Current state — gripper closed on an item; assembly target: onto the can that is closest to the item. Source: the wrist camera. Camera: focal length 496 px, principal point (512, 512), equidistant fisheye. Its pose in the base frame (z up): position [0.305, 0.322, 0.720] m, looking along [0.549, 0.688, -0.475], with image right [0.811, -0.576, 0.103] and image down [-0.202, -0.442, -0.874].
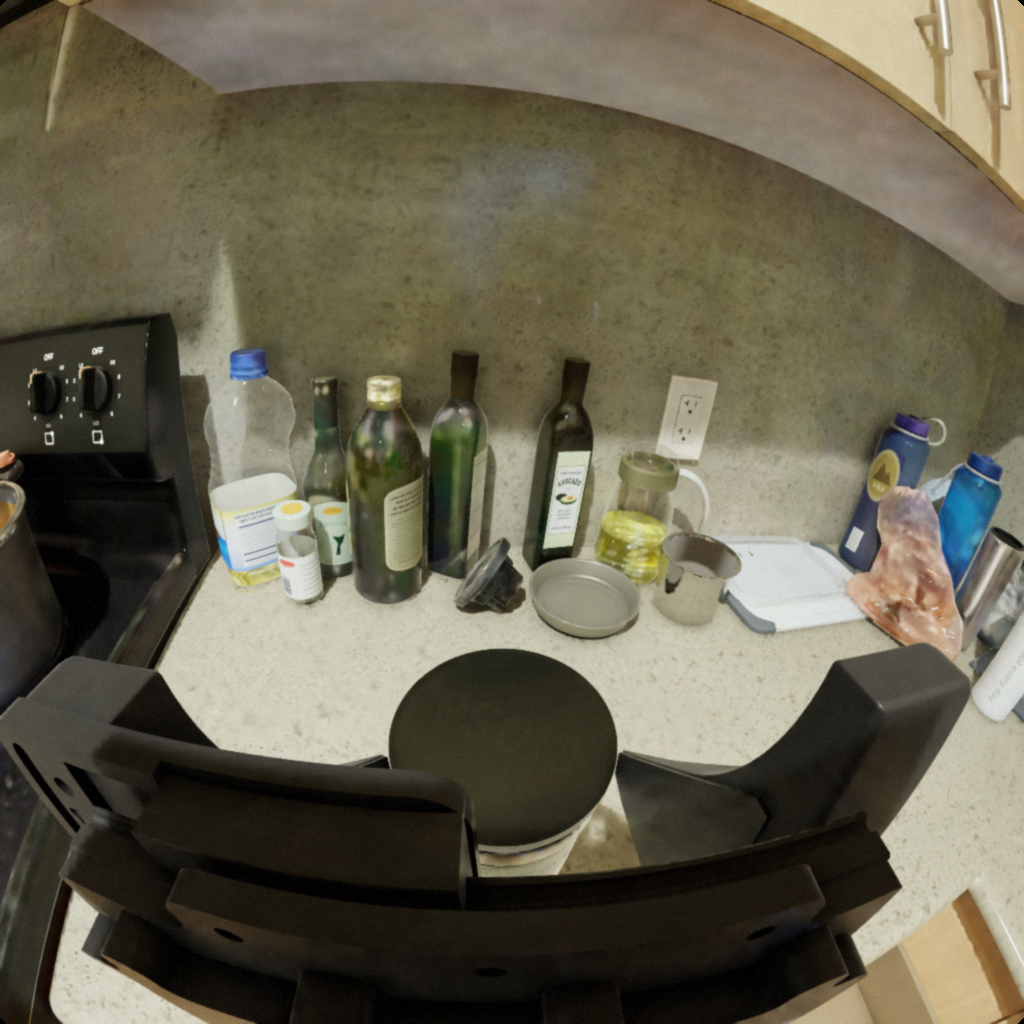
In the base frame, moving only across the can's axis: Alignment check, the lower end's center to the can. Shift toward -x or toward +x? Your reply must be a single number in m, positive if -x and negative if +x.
0.001
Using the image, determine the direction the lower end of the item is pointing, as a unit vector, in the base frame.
[0.15, 0.06, -0.99]
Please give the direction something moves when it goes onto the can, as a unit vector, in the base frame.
[0.00, 0.00, -1.00]
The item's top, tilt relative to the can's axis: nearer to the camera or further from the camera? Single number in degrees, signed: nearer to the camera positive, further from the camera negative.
8
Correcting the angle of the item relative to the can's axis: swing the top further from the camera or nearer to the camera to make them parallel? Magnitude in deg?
Further, 8 degrees
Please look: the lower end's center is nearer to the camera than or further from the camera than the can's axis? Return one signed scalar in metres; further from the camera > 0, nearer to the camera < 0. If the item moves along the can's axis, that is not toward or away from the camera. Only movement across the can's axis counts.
0.002
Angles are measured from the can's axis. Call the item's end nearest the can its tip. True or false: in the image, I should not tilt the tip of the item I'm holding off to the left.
False
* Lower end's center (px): (503, 747)
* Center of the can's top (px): (500, 763)
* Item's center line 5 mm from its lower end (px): (502, 741)
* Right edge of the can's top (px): (602, 775)
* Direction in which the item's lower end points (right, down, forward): [-0.01, 0.81, 0.59]
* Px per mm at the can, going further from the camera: 2.3
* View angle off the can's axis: 33 degrees
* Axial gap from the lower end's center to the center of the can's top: 0.008 m
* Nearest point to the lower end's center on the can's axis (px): (502, 751)
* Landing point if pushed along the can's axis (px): (500, 759)
